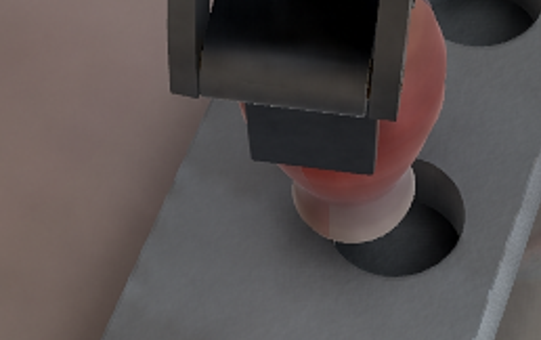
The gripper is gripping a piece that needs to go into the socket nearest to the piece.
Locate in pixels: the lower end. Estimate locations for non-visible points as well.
[354, 193]
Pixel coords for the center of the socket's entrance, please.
[395, 214]
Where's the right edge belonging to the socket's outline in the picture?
[465, 209]
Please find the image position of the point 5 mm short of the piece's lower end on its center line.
[352, 181]
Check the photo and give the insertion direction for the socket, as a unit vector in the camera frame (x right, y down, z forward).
[0.14, 0.46, 0.87]
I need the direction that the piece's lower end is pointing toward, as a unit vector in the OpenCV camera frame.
[0.15, 0.47, 0.87]
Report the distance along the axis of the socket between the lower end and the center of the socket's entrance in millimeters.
10.5 mm
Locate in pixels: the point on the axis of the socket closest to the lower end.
[394, 192]
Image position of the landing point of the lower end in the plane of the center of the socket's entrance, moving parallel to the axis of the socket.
[356, 216]
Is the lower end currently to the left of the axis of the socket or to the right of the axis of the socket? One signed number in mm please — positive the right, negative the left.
-9.1
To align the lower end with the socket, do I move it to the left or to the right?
Right
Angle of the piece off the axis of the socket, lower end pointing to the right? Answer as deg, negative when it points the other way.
0.6
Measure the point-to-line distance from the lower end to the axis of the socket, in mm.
9.1
